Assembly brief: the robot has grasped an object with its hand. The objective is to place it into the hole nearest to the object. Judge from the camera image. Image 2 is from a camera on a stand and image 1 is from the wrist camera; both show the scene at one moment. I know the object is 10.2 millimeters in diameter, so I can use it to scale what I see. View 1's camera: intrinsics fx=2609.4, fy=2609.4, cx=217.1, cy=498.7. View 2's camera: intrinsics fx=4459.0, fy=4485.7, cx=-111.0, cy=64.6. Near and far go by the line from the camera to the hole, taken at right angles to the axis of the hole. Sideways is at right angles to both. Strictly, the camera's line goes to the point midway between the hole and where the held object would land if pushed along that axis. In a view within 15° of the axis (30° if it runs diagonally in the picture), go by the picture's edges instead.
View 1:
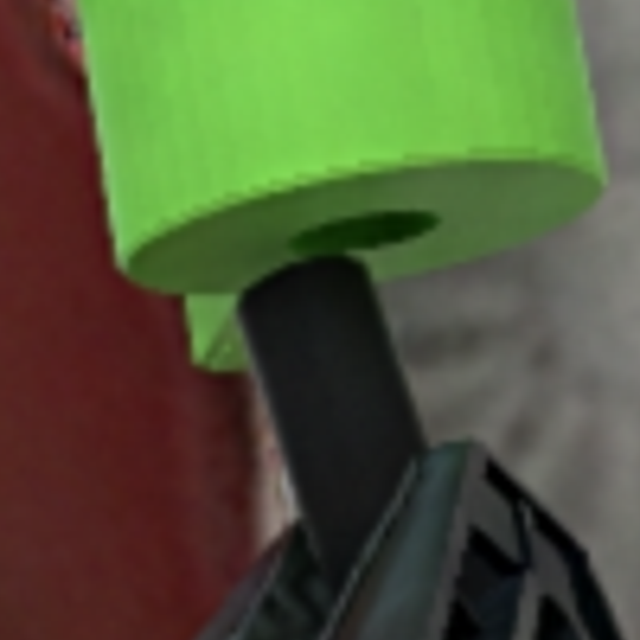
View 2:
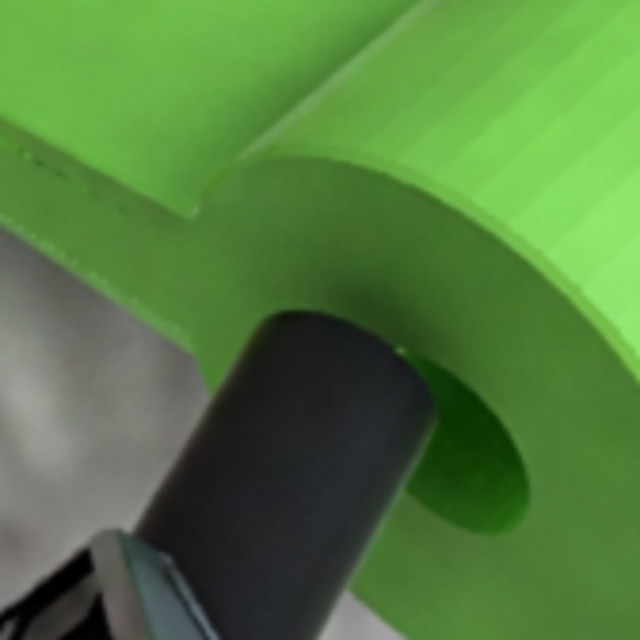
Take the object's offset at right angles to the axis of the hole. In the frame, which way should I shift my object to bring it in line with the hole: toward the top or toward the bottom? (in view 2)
bottom
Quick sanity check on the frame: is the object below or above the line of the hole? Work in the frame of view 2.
Above
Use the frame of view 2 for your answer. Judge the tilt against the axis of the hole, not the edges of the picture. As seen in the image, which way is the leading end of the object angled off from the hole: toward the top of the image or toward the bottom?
top
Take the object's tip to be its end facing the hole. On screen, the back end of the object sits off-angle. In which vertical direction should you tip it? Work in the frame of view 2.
Up
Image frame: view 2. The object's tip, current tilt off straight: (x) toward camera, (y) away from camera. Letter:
y
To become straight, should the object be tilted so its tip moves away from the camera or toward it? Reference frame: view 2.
It should be tilted so its tip moves toward the camera.
